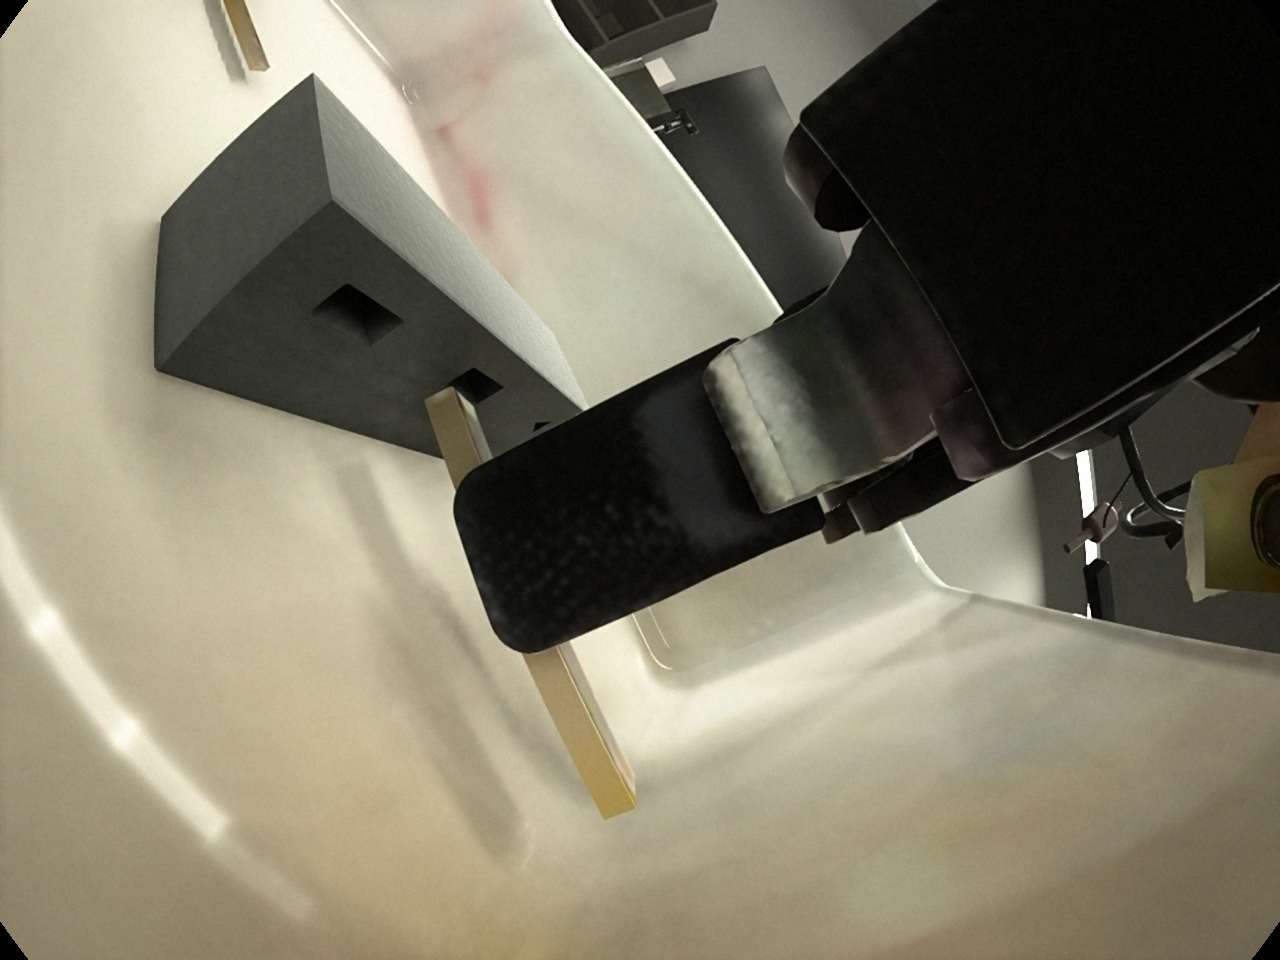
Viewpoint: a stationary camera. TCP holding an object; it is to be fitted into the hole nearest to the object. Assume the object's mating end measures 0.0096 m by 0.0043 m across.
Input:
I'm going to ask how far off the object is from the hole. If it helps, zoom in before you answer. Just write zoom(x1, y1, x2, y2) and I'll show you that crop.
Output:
zoom(280, 270, 540, 530)
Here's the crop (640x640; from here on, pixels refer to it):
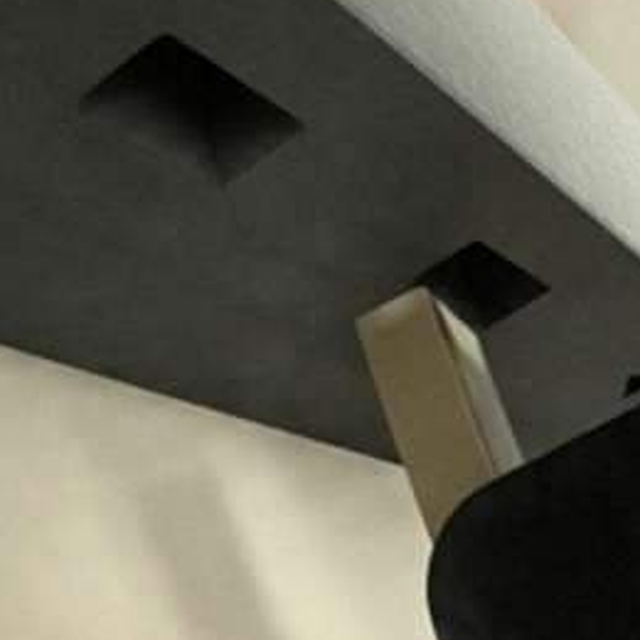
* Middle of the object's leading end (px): (417, 322)
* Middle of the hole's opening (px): (480, 287)
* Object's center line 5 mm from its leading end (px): (444, 400)
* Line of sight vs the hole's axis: 63°
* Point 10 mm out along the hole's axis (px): (539, 430)
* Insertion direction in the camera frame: [-0.44, -0.88, 0.18]
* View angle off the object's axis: 64°
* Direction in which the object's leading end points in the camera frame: [-0.42, -0.89, 0.17]
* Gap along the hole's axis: 3 mm
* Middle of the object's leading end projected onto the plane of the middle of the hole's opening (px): (401, 279)
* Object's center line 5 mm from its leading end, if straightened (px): (446, 399)
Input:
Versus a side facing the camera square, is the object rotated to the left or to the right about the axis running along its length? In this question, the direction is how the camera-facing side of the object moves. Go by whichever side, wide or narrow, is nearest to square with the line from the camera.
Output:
Left
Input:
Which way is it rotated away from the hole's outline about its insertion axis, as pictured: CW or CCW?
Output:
CW
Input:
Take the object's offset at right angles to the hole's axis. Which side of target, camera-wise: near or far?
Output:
Near.
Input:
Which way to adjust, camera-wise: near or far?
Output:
Far.
